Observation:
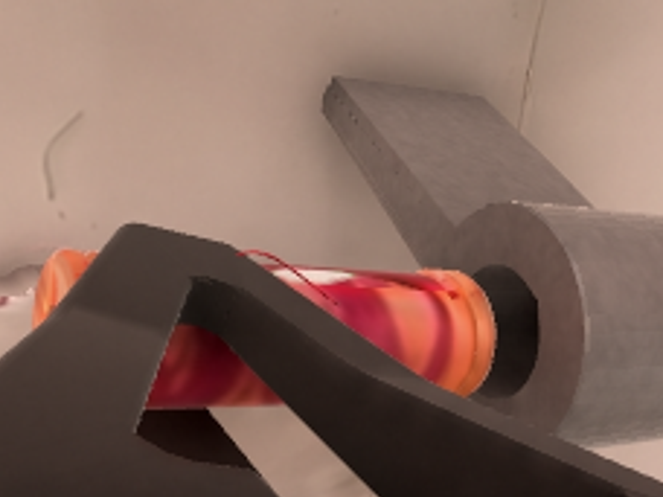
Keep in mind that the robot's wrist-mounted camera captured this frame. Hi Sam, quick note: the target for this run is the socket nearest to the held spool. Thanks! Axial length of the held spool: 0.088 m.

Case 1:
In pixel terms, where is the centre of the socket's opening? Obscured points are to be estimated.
[496, 331]
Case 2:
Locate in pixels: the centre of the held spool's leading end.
[455, 336]
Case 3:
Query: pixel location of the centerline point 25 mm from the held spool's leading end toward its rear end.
[309, 335]
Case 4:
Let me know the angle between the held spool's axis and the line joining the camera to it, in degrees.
49°
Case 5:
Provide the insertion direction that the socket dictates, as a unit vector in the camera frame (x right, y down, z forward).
[0.86, -0.01, 0.50]
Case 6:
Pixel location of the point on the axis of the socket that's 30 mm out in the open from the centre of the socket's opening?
[318, 335]
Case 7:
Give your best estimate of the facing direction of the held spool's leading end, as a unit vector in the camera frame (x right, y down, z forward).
[0.82, 0.02, 0.57]
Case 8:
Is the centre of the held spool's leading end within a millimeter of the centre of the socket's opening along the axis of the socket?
no
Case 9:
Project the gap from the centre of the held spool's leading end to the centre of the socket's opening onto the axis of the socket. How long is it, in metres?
0.0073 m
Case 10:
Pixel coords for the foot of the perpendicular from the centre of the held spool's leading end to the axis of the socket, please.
[456, 332]
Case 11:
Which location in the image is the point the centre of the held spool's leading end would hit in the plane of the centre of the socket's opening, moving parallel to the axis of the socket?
[494, 335]
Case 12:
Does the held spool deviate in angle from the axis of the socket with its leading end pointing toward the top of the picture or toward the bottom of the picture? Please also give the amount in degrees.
down, 2°
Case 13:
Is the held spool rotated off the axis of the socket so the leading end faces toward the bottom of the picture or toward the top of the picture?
down
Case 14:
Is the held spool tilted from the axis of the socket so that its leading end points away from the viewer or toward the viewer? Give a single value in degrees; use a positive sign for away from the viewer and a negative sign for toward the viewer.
+5
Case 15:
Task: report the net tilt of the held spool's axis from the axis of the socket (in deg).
5°
